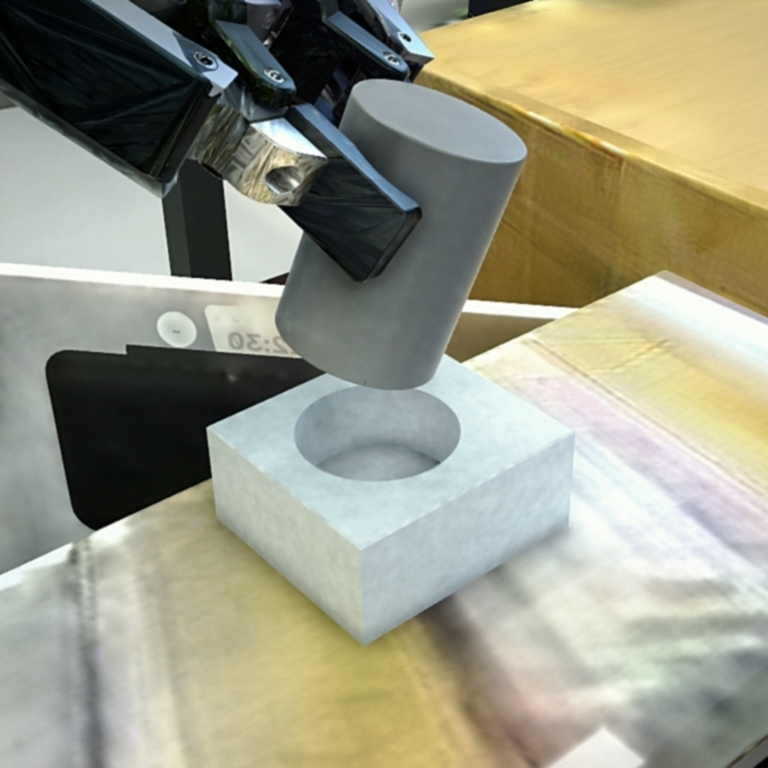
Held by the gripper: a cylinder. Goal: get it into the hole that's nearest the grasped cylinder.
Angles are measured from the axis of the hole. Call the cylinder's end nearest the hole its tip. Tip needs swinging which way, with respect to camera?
Away from the camera.

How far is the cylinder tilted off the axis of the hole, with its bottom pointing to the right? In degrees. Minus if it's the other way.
-20

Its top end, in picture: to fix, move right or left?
left

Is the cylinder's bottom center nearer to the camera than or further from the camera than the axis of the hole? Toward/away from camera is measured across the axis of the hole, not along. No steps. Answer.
Further

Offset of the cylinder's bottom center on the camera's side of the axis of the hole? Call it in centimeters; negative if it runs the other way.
-0.18

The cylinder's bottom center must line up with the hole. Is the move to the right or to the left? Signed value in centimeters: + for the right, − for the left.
0.47

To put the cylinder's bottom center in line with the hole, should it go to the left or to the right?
Right

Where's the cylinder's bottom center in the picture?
(356, 342)

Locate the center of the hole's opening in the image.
(377, 430)

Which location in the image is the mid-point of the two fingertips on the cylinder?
(443, 237)

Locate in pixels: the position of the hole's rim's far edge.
(375, 384)

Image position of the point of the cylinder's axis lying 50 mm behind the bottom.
(424, 163)

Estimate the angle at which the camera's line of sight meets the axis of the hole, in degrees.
55°

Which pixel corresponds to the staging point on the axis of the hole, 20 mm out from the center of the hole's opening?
(375, 365)

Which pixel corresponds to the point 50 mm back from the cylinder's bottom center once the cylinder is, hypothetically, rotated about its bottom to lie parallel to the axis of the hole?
(349, 157)

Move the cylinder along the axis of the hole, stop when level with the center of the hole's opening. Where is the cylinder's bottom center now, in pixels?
(359, 426)
